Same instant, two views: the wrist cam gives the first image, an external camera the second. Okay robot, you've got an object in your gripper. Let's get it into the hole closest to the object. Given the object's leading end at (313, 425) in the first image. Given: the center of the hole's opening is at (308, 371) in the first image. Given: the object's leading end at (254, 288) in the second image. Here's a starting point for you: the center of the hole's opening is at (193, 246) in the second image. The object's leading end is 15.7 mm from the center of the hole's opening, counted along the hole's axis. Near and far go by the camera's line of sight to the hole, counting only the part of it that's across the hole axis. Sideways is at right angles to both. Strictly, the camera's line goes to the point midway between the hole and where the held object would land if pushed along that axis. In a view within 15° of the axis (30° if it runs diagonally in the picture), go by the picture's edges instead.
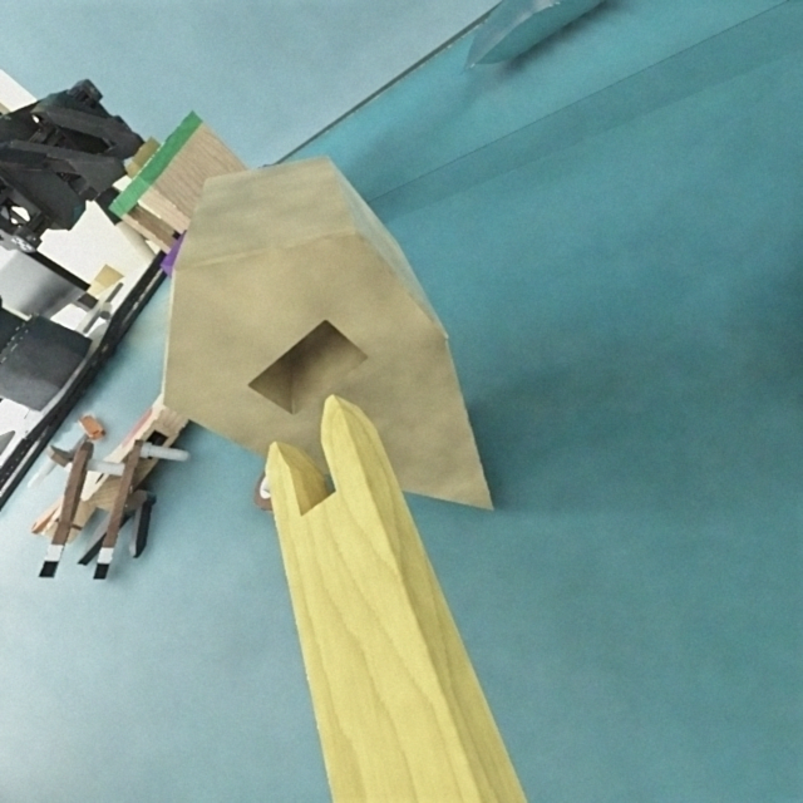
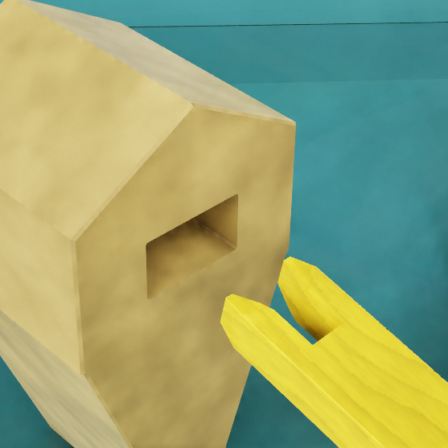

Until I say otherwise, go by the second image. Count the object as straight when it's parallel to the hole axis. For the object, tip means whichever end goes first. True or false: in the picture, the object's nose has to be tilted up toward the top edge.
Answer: False
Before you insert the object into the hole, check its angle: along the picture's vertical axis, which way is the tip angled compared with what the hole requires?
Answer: Up
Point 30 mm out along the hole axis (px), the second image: (315, 329)
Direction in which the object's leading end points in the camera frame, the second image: [-0.70, -0.61, 0.37]
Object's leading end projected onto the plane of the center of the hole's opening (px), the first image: (308, 371)
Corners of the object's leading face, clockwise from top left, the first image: (266, 445), (332, 391), (360, 405), (297, 455)
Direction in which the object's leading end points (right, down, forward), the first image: [-0.35, -0.75, 0.56]
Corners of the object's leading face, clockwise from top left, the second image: (223, 297), (291, 252), (284, 279), (217, 324)
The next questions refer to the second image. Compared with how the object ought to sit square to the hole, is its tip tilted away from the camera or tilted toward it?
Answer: Toward it
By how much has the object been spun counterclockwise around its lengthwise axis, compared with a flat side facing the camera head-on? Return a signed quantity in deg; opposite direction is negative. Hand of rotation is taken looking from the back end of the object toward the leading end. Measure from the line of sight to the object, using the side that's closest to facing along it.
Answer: -35
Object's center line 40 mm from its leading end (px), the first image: (389, 677)
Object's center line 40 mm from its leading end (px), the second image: (426, 444)
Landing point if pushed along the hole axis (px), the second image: (193, 246)
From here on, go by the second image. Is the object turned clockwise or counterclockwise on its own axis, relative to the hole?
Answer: Counterclockwise
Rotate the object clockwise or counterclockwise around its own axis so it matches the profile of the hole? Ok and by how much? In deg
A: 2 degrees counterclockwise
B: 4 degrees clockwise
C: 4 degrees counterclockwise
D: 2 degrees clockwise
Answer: D
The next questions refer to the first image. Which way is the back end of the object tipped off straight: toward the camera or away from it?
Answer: The back end is tipped away from the camera.
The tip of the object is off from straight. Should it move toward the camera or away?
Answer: away
